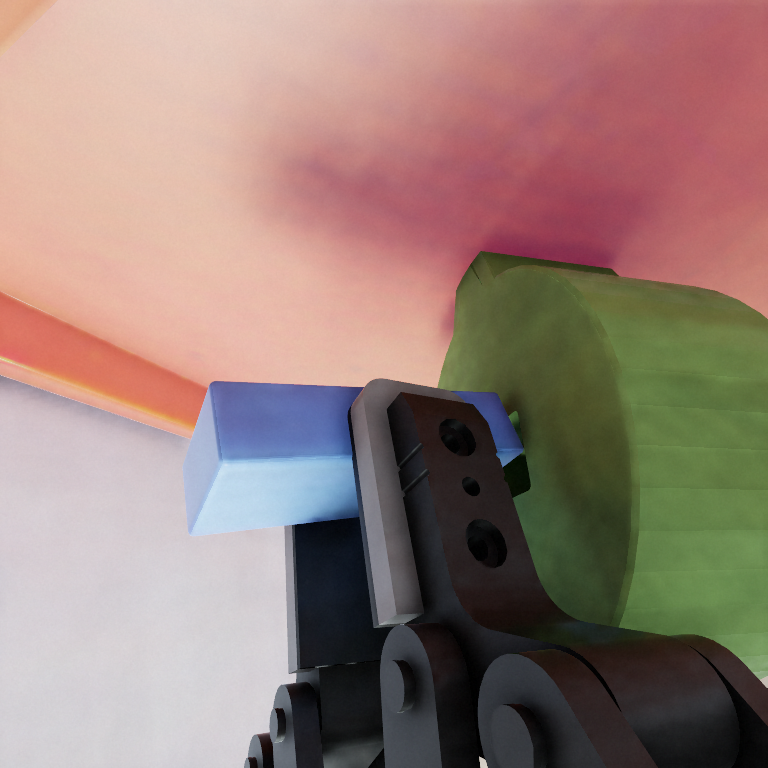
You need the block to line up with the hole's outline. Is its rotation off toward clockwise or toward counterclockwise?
It's off toward counterclockwise.

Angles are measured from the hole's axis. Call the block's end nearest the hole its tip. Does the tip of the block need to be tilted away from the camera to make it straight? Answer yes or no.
no

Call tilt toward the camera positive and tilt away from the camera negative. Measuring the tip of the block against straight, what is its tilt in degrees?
-17.6°

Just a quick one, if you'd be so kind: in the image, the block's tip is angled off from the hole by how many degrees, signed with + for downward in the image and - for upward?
-3.8°

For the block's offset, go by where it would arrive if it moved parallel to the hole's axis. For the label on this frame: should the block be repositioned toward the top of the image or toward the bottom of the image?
Bottom
